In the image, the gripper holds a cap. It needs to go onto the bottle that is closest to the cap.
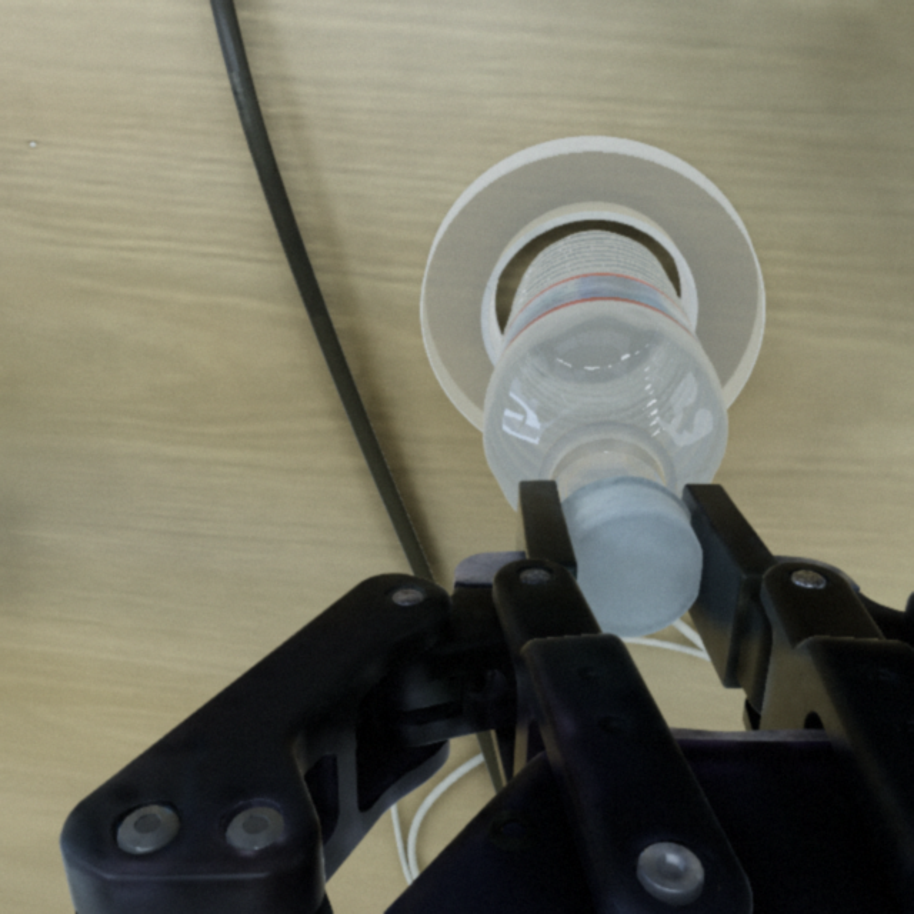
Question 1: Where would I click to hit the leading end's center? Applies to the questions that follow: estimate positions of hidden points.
[619, 545]
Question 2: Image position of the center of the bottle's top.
[608, 507]
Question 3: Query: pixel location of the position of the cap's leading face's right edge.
[695, 535]
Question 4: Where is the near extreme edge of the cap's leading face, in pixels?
[613, 475]
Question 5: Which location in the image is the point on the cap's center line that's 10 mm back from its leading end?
[628, 571]
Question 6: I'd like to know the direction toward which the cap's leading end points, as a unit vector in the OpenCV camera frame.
[0.00, -0.38, 0.93]
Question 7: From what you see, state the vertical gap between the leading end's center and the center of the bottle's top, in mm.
21 mm
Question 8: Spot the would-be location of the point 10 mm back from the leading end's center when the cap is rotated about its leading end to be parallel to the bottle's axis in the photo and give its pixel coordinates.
[621, 571]
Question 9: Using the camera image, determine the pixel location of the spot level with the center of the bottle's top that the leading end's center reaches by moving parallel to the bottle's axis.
[614, 498]
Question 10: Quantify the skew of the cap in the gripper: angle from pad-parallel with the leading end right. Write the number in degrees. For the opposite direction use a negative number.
0
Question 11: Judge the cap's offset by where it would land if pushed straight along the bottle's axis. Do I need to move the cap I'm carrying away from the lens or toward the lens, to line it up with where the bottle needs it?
I need to move it away from the lens.
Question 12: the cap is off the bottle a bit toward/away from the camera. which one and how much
toward, 2 mm
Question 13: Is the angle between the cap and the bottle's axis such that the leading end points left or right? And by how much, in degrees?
left, 7°
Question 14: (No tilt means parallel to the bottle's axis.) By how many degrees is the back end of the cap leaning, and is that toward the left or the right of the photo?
7°, toward the right.
